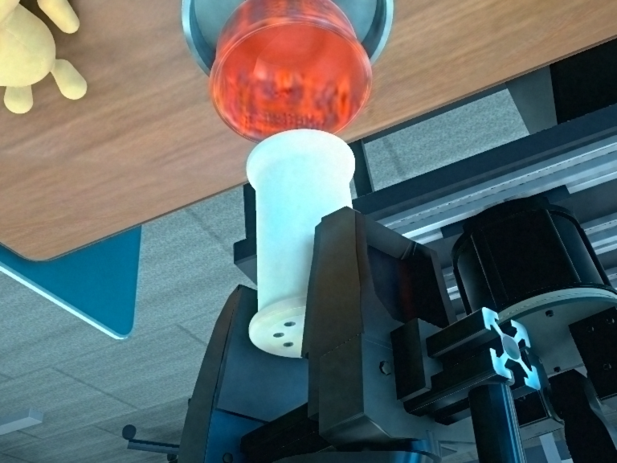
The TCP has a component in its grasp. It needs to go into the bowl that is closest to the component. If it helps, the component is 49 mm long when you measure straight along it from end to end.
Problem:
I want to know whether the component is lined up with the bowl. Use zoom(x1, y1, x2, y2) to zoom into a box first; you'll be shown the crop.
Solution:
zoom(160, 0, 510, 350)
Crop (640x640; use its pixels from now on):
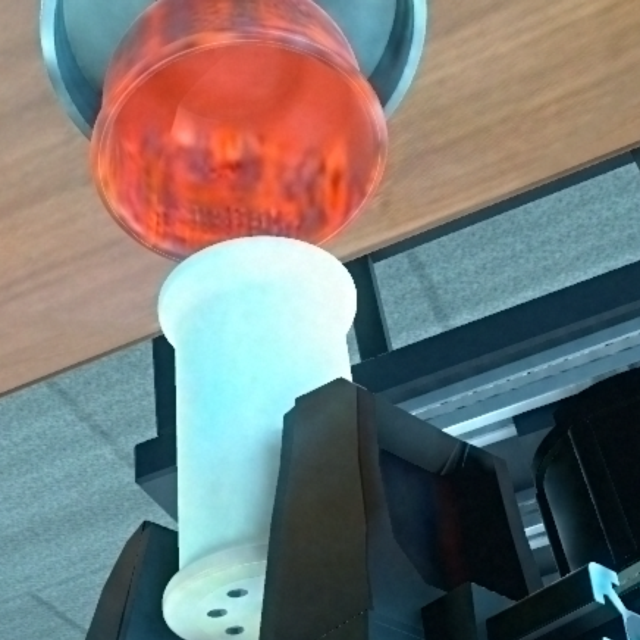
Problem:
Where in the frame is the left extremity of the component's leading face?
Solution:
[159, 314]
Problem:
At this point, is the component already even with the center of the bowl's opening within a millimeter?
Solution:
No
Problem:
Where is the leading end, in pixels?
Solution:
[257, 304]
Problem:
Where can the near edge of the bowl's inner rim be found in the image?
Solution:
[225, 47]
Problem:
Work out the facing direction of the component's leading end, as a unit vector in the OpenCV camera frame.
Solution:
[-0.07, -0.83, 0.55]
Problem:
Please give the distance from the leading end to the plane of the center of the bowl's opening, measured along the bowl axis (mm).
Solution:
25 mm
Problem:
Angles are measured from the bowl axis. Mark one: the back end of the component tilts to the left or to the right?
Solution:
left
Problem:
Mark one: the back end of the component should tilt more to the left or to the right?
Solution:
right
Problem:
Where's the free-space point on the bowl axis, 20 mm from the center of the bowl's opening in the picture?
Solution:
[253, 253]
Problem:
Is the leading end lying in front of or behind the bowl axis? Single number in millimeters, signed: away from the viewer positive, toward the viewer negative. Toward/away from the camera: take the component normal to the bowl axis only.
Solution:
5
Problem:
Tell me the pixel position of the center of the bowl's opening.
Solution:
[241, 166]
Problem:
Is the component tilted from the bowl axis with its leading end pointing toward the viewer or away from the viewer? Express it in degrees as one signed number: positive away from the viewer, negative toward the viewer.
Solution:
-3.8
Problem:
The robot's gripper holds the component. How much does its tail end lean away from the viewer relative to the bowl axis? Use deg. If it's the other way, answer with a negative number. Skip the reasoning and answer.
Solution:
3.8
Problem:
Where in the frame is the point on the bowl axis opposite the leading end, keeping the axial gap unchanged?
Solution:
[256, 278]
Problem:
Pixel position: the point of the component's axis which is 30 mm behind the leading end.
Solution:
[271, 478]
